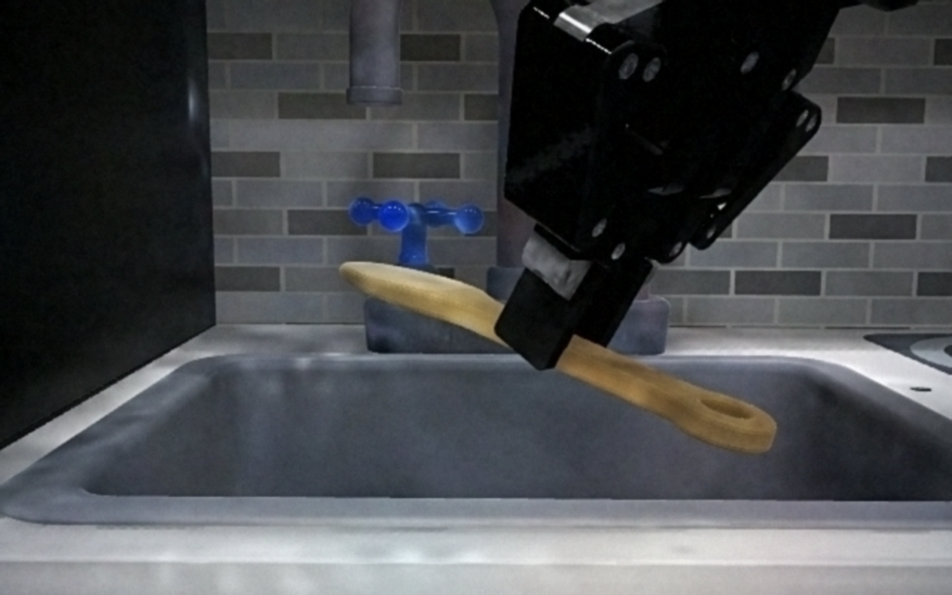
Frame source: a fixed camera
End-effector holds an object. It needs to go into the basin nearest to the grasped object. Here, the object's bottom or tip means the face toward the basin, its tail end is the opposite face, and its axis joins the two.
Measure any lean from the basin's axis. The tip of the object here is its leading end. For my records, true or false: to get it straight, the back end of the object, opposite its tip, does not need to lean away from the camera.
False
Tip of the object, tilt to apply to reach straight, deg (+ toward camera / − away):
4°
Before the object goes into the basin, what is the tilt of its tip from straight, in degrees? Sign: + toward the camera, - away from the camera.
-4°
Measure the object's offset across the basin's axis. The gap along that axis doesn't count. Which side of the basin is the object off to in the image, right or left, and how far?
Left, 1.5 mm
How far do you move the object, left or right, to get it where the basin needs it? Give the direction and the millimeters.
1.5 mm right
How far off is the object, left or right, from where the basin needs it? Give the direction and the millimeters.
1.5 mm left
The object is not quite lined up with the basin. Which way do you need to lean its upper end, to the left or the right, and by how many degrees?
To the left, 14°
